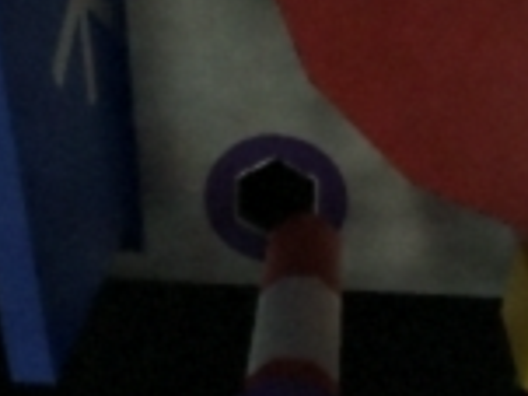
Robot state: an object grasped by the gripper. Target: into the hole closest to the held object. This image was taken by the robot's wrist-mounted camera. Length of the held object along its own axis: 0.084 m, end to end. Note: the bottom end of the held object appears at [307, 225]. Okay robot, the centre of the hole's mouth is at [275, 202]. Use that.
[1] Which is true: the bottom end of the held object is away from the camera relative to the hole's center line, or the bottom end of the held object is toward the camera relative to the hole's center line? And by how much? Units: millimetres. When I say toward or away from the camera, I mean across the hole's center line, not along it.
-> Away, 1.9 mm

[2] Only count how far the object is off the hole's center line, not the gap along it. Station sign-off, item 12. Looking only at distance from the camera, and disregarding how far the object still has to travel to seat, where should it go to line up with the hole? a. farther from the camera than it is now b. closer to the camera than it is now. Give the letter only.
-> b

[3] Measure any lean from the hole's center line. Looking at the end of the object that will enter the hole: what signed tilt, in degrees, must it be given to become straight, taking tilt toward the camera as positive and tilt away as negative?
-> -2°

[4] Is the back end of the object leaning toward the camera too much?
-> No

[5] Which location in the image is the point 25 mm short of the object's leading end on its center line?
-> [301, 289]

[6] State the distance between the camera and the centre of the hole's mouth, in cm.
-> 19.5 cm

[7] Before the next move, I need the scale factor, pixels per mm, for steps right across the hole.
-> 4.4

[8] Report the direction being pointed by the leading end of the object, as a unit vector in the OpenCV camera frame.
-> [0.07, -0.55, 0.83]

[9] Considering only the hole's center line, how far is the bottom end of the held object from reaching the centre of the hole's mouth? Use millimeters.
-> 5.7 mm

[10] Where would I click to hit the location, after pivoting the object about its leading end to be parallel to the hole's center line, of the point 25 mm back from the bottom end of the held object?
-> [302, 286]

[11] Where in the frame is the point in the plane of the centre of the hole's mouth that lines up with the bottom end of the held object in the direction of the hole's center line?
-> [308, 213]
